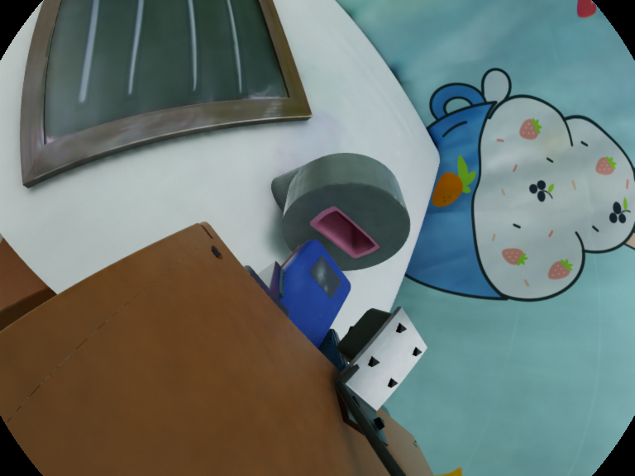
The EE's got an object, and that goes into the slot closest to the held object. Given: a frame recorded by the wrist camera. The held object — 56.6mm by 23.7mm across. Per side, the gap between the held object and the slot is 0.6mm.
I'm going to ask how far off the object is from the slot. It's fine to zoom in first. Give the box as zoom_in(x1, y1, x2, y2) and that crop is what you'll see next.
zoom_in(220, 170, 420, 370)
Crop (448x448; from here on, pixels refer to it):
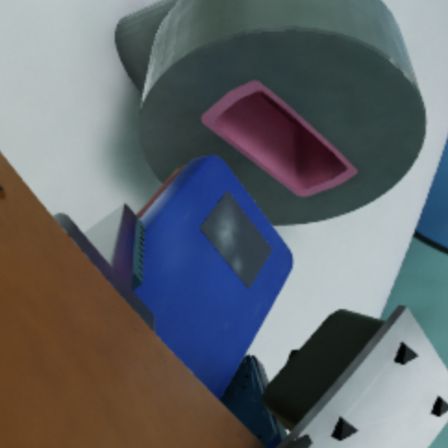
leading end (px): (239, 210)
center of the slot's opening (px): (283, 146)
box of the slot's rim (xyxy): [216, 91, 344, 189]
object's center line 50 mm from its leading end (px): (172, 306)
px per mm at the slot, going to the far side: 1.8
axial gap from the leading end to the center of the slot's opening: 18.3 mm
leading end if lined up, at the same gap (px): (285, 184)
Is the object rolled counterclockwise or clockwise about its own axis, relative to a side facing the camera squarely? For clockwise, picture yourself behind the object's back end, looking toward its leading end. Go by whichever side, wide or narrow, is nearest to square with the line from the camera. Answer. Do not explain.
clockwise
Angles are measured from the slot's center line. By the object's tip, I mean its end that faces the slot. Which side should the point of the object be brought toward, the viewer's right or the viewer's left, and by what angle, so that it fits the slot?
The viewer's left, 24°
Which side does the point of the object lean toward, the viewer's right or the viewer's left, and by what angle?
The viewer's right, 24°
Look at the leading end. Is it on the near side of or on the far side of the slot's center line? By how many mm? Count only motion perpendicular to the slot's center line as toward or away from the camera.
far side, 15.7 mm
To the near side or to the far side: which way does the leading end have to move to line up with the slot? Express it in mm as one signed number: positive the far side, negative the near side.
-15.7
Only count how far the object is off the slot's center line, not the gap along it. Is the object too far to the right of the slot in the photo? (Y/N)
N
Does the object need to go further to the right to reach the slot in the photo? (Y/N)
Y
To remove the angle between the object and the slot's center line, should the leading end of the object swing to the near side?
yes
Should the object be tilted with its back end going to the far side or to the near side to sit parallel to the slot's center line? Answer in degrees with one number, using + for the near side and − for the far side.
-13
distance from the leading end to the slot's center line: 23.0 mm
